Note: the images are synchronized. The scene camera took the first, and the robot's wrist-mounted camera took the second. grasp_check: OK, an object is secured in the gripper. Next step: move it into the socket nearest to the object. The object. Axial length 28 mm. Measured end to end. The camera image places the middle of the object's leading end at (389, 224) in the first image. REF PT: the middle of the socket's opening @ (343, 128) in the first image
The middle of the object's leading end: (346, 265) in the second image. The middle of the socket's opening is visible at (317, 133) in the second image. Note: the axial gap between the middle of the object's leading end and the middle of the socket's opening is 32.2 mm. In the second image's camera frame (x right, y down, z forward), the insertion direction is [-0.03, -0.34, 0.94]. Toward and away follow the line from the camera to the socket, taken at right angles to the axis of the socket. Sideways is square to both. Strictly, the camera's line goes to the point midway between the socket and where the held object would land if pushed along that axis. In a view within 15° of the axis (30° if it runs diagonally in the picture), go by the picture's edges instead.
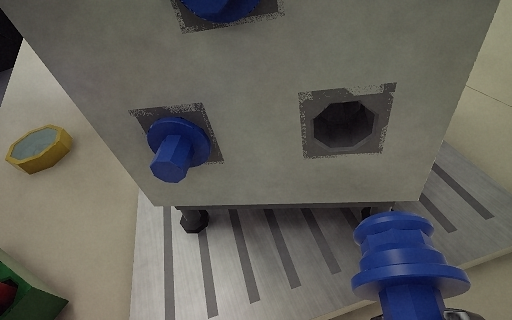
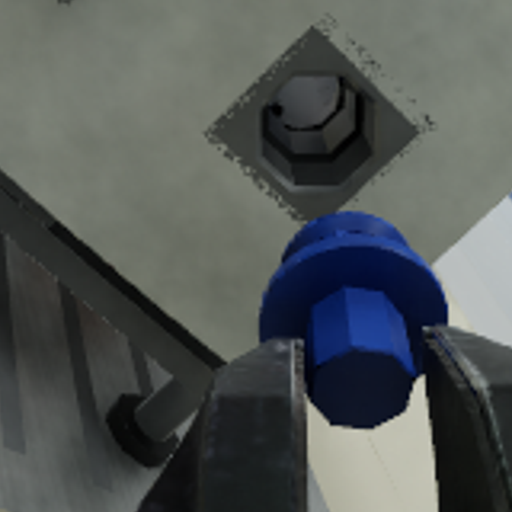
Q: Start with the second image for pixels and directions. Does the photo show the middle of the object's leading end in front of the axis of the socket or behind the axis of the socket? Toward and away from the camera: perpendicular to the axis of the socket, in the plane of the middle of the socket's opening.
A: Behind
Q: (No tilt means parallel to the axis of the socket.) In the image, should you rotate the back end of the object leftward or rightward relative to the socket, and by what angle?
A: Rightward, 4°
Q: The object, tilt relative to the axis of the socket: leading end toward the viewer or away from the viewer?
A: Toward
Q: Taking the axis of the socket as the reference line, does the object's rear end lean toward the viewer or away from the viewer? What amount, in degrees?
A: Away, 4°
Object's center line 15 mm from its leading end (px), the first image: (407, 289)
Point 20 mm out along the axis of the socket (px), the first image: (352, 174)
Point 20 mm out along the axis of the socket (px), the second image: (329, 170)
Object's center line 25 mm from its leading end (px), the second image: (360, 374)
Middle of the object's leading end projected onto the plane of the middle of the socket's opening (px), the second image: (324, 187)
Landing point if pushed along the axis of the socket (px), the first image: (365, 139)
